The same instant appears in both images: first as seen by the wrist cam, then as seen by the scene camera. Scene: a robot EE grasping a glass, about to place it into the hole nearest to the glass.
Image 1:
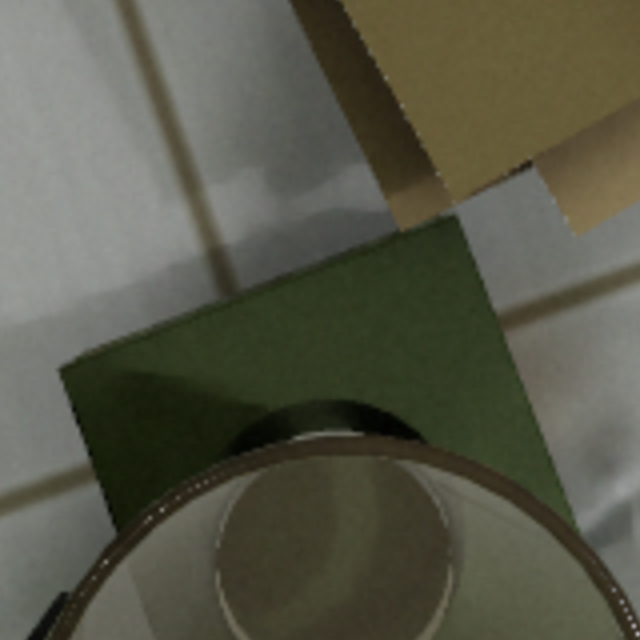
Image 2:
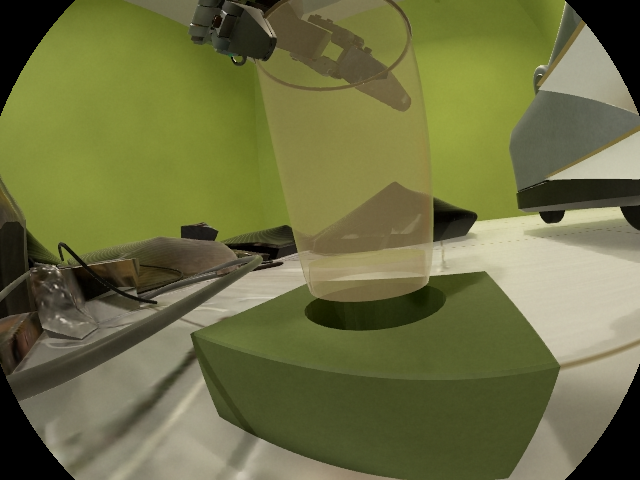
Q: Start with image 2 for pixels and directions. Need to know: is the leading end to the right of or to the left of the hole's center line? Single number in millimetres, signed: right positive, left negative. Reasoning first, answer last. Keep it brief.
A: Leading end at (369, 283), hole at (374, 300)
Gap along the axis ≈ 6.2 mm
Pushed straight in, it lands at (370, 301)
Its miss has a component of 3.9 px left
Scale that way ≈ 2.98 px/mm
Offset = 3.9 / 2.98 = 1.3 mm
Answer: -1.3
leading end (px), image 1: (334, 554)
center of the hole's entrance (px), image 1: (328, 539)
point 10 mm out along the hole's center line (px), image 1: (329, 553)
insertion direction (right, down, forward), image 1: [-0.04, 0.10, 0.99]
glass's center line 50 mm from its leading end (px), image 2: (350, 136)
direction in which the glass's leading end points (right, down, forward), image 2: [0.12, 0.99, 0.02]
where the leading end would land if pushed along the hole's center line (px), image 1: (333, 545)
